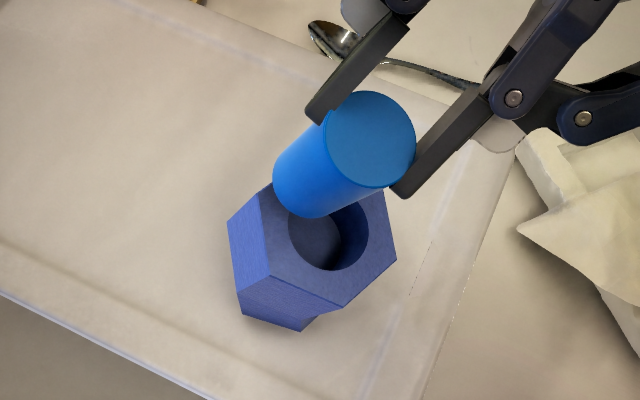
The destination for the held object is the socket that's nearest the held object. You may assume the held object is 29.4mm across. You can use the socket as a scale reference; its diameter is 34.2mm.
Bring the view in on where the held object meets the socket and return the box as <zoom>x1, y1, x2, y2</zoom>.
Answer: <zoom>180, 0, 500, 320</zoom>
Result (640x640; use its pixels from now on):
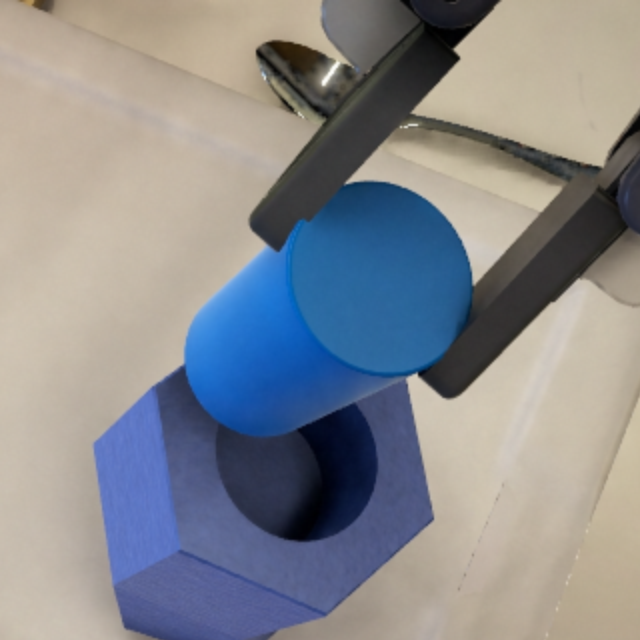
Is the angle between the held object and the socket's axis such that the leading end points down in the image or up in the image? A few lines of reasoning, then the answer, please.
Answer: Leading end at (259, 359)
50 mm back along its center line: (359, 292)
If it were straight, that would be at (375, 264)
The difference has a component of 29.4 px down in the image
At about 6.14 px/mm, that's 29.4 / 6.14 = 4.8 mm
Its rear end leans asin(4.8 / 50) = 6° that way, so its leading end points up in the image
Answer: up
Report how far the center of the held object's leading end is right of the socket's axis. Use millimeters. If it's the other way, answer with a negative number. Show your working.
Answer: Leading end at (259, 359), socket at (298, 454)
Gap along the axis ≈ 11.3 mm
Pushed straight in, it lands at (239, 376)
Its miss has a component of 59.9 px left
Scale that way ≈ 4.8 px/mm
Offset = 59.9 / 4.8 = 12.5 mm
Answer: -12.5
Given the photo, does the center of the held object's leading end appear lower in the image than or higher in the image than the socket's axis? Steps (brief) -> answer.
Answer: Leading end at (259, 359), socket at (298, 454)
Gap along the axis ≈ 11.3 mm
Pushed straight in, it lands at (239, 376)
Its miss has a component of 71.6 px up in the image
Scale that way ≈ 4.92 px/mm
Offset = 71.6 / 4.92 = 14.6 mm
Answer: higher
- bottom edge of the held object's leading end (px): (257, 437)
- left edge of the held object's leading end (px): (183, 351)
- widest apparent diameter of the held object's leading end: 157 px
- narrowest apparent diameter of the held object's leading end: 145 px
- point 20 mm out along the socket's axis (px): (340, 429)
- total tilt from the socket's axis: 6°
